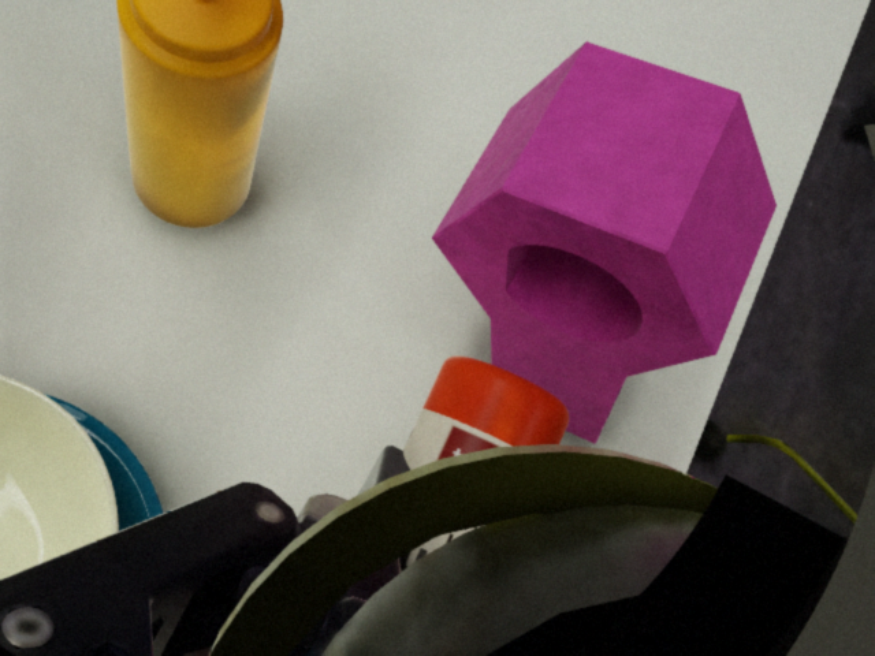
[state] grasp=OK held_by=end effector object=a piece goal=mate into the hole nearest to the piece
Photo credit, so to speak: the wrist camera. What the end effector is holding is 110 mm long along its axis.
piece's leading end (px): (508, 380)
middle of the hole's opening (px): (567, 295)
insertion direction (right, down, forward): [0.45, -0.80, 0.39]
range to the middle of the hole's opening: 20.9 cm
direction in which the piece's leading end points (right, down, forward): [0.41, -0.89, 0.18]
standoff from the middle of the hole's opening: 25.3 mm
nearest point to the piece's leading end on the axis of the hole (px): (523, 382)
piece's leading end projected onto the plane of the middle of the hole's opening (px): (552, 295)

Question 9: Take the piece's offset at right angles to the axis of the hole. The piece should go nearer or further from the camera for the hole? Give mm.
Nearer, 3.0 mm.

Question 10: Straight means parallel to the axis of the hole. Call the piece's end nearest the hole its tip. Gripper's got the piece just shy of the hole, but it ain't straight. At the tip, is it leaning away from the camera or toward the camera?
Toward

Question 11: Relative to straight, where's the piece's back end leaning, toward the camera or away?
It's leaning away from the camera.
